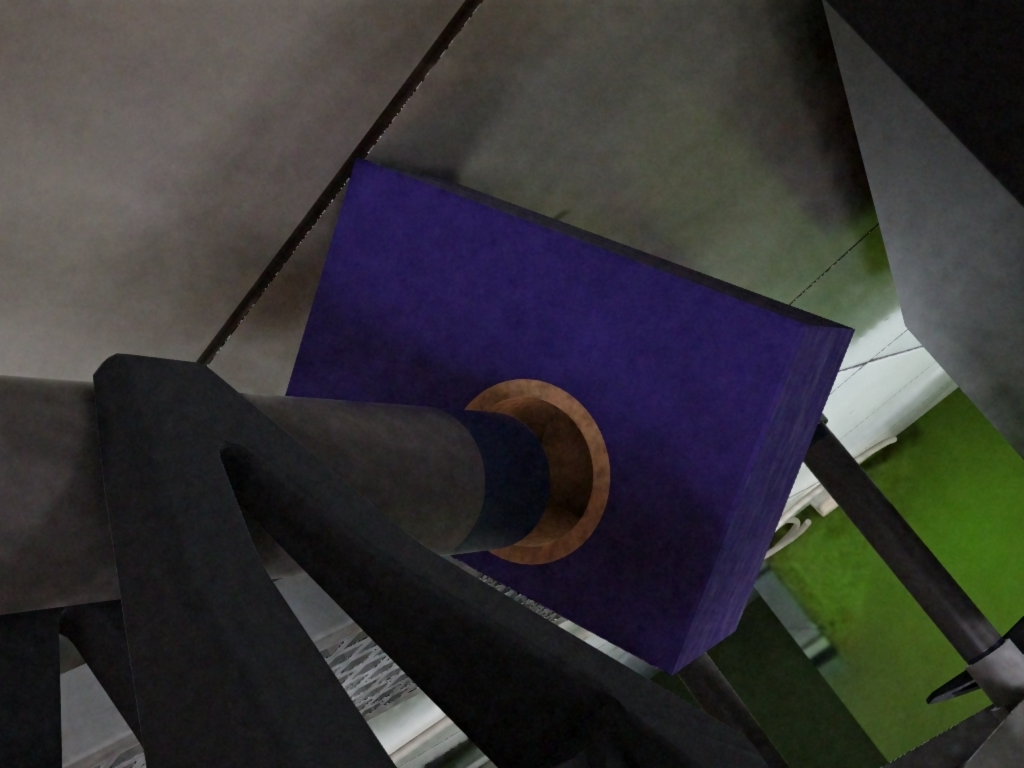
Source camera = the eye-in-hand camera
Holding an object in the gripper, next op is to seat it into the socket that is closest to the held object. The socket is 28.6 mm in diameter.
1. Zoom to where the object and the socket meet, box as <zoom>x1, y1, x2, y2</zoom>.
<zoom>250, 180, 740, 670</zoom>
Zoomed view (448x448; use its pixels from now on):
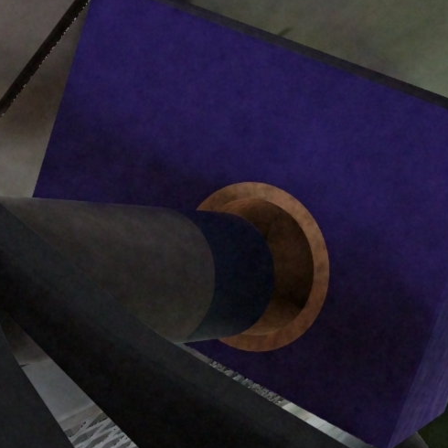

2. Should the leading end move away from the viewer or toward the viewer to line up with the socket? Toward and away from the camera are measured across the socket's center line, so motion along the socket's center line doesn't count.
away

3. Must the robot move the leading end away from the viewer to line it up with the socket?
yes

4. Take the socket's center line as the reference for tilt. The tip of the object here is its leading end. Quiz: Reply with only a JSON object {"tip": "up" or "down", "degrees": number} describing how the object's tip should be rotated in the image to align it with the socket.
{"tip": "up", "degrees": 5}
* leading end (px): (220, 274)
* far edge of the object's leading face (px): (168, 284)
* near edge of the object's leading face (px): (274, 263)
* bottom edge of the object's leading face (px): (229, 336)
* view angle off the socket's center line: 28°
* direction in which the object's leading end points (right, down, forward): [0.49, 0.06, 0.87]
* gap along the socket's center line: 18.6 mm
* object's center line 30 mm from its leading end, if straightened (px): (132, 291)
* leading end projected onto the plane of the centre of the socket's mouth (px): (264, 265)
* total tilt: 5°
